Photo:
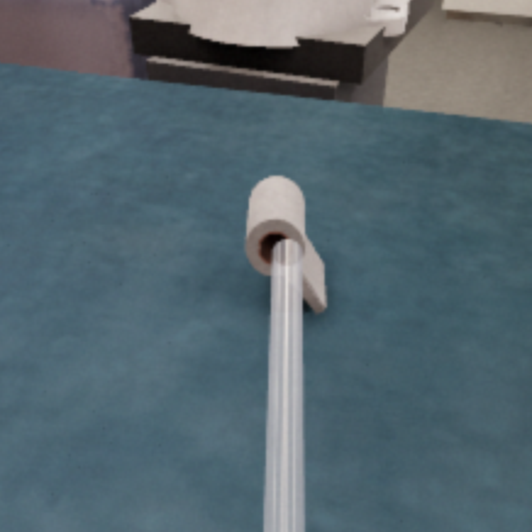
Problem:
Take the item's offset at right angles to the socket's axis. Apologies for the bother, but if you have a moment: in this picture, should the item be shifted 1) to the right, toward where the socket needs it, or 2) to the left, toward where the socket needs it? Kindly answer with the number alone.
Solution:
2

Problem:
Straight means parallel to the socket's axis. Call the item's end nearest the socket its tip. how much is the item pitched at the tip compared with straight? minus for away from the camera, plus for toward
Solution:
+5°

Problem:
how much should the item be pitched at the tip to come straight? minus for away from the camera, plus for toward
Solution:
-5°
